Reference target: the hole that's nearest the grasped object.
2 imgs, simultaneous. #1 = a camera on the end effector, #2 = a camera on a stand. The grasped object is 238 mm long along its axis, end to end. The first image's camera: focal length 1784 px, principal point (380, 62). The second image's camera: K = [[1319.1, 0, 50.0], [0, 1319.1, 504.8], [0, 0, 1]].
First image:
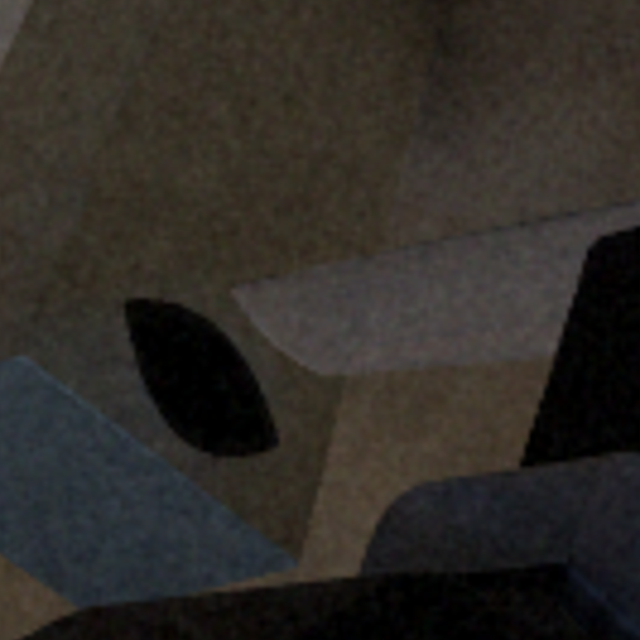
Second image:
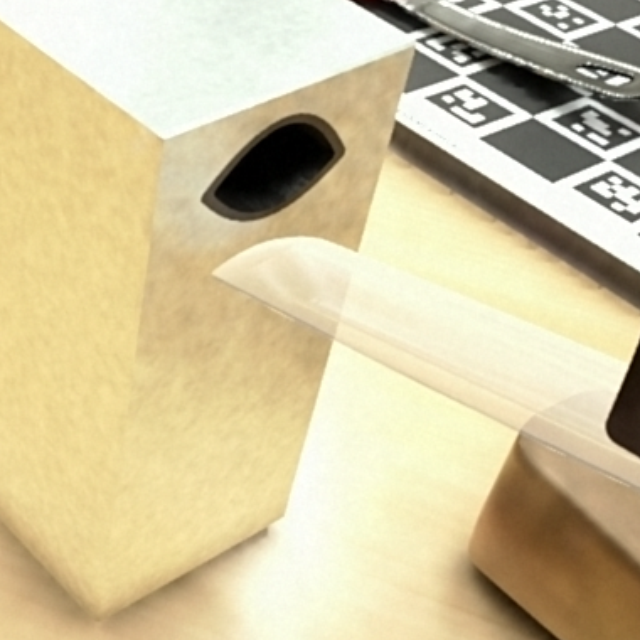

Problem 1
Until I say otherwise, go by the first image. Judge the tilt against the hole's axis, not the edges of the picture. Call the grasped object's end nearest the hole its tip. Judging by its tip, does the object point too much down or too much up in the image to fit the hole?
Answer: up

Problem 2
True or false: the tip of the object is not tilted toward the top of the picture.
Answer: False

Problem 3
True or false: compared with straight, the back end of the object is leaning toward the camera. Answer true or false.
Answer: true

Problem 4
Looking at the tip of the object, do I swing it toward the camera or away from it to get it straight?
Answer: Toward

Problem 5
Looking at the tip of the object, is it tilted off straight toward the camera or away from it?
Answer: Away

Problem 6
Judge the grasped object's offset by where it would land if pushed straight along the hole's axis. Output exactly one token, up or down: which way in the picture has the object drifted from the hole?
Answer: up

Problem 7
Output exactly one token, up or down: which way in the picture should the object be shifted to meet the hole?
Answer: down

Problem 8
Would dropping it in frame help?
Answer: Yes

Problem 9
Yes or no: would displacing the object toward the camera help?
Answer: Yes
